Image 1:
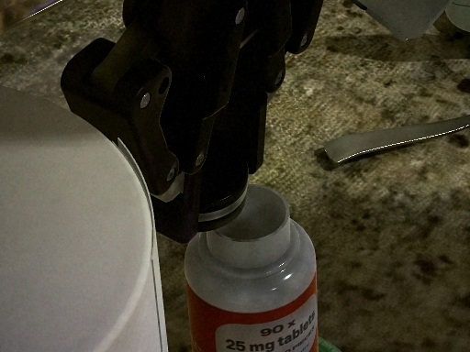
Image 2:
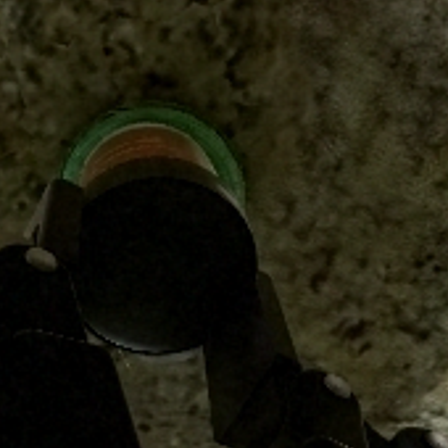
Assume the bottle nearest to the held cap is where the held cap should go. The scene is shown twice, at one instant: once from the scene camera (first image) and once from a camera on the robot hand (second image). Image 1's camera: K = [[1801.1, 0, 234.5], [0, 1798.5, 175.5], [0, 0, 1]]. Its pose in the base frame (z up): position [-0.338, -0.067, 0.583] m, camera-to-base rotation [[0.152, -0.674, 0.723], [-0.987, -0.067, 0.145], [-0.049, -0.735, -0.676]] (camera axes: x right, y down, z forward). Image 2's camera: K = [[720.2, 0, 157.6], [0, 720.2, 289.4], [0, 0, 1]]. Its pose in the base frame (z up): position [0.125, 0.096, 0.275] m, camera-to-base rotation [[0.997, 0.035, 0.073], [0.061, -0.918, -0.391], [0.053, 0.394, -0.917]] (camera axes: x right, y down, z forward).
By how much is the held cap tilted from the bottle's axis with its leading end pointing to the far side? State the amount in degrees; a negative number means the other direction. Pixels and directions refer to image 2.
-6
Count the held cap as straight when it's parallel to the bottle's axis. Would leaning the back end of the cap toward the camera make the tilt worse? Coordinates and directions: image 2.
No
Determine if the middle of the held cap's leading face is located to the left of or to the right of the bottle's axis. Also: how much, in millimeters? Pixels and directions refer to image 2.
0.2 mm left
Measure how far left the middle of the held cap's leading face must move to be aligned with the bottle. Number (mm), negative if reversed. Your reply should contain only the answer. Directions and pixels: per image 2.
-0.2
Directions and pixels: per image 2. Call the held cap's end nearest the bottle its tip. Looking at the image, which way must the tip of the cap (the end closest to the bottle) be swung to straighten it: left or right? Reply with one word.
left
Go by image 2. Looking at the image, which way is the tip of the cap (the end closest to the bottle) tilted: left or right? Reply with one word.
right
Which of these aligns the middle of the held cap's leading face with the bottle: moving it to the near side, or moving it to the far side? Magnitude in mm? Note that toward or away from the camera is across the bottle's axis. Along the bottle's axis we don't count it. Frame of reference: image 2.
19.8 mm to the far side
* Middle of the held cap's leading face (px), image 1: [192, 194]
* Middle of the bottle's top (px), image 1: [247, 212]
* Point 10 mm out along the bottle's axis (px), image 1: [245, 192]
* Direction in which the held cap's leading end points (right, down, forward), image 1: [-0.06, 0.72, 0.69]
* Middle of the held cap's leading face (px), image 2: [155, 244]
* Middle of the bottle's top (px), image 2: [166, 305]
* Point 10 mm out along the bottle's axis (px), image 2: [168, 323]
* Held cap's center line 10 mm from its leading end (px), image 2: [157, 265]
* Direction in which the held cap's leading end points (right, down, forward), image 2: [-0.04, -0.50, 0.87]
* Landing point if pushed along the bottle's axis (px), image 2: [153, 227]
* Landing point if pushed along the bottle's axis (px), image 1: [194, 216]
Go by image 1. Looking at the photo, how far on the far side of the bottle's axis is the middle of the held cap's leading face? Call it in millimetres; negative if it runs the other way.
0.0
